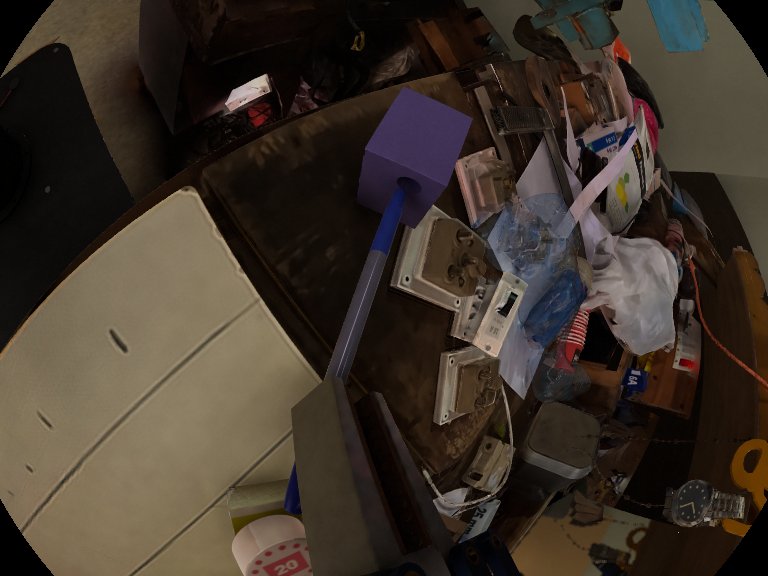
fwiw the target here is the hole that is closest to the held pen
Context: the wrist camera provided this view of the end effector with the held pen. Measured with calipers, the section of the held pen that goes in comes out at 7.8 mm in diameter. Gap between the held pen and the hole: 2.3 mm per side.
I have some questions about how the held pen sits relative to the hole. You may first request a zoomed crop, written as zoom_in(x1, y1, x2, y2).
zoom_in(350, 130, 450, 230)
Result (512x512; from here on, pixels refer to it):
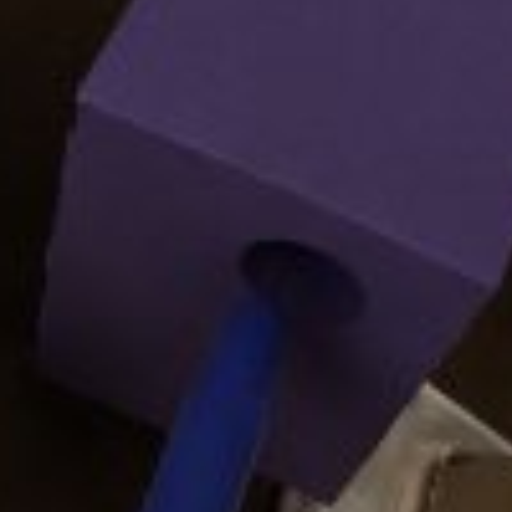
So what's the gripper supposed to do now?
Swing the held pen's rear end 4° left and 12° farther from the camera, pivoting on its leading end. Move the held pen 2.3 mm right and 3.7 mm closer to the camera. Then push it straight in.
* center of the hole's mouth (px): [302, 282]
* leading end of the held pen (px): [259, 317]
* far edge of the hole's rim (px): [287, 314]
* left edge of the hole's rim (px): [239, 254]
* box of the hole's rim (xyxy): [239, 238, 366, 324]
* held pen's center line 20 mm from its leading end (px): [201, 479]
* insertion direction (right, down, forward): [0.38, -0.90, 0.21]
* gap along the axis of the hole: 3.2 mm
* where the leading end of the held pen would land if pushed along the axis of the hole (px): [271, 291]
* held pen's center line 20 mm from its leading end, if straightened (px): [177, 494]
